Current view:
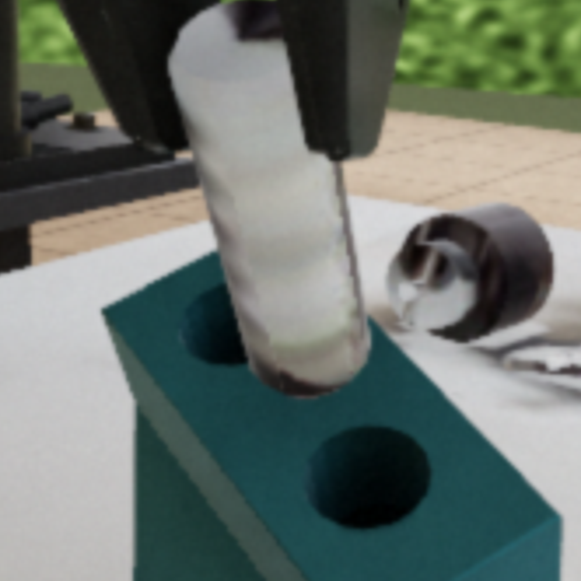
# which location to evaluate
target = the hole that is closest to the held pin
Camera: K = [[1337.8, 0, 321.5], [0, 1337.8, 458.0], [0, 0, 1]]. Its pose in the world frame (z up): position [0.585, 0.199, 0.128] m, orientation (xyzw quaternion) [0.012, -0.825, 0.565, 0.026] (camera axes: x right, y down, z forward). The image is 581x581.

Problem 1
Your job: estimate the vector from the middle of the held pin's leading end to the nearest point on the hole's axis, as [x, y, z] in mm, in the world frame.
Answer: [-3.6, 1.3, 0.0]

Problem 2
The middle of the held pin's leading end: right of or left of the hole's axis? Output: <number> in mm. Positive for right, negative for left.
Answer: -3.5

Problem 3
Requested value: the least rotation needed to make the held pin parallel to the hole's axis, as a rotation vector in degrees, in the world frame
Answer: [1, -1, 0]

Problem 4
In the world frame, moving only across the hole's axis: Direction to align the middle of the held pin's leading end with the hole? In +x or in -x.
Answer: -x

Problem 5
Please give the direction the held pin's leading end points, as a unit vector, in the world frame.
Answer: [-0.19, -0.53, -0.83]

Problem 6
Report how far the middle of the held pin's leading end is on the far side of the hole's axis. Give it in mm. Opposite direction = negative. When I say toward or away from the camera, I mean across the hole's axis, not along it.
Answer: 1.7

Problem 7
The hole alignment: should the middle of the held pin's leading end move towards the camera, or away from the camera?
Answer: Towards
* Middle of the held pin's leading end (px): [311, 357]
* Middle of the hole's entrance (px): [366, 475]
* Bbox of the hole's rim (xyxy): [302, 425, 431, 529]
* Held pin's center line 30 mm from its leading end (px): [258, 117]
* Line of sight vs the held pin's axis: 42°
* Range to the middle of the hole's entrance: 14.6 cm

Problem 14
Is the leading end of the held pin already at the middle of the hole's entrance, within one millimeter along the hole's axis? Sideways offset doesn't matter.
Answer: No
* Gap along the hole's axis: 18.5 mm
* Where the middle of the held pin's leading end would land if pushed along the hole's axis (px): [333, 469]
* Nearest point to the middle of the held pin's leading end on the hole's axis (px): [348, 363]
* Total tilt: 1°
